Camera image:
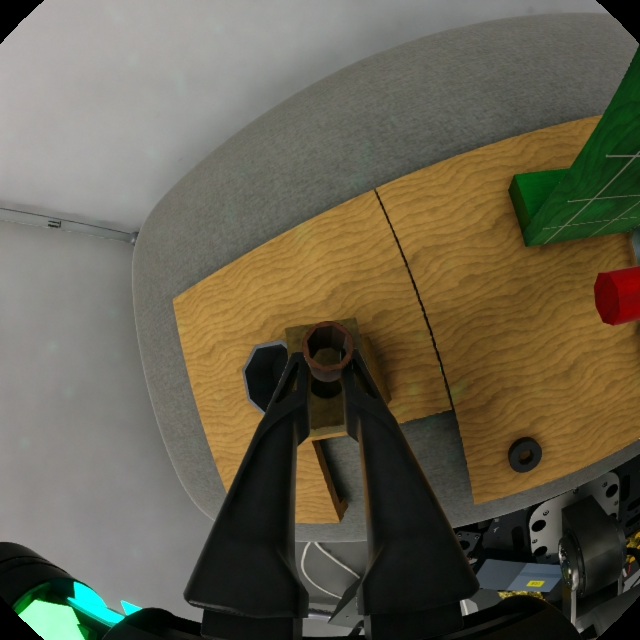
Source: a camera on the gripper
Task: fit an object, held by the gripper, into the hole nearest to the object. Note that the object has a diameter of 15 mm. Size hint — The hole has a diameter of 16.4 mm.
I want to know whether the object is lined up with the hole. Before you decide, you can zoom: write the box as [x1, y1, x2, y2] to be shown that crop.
[250, 270, 410, 430]
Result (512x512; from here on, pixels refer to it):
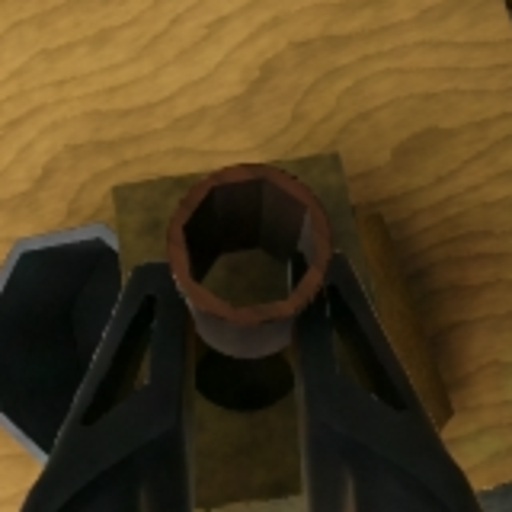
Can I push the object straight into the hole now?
No. Tilt the object's back end 12° away from the viewer, pivoting on its leading end. Shift the object 1.9 mm toward the viewer. Then slide it straight in.
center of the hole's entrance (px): (244, 353)
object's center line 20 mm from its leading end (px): (249, 264)
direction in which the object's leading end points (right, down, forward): [0.02, 0.31, 0.95]
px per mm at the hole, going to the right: 7.3
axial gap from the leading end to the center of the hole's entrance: 16.4 mm
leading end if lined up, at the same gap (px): (244, 312)
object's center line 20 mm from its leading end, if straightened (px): (250, 225)
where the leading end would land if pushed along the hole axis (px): (246, 340)
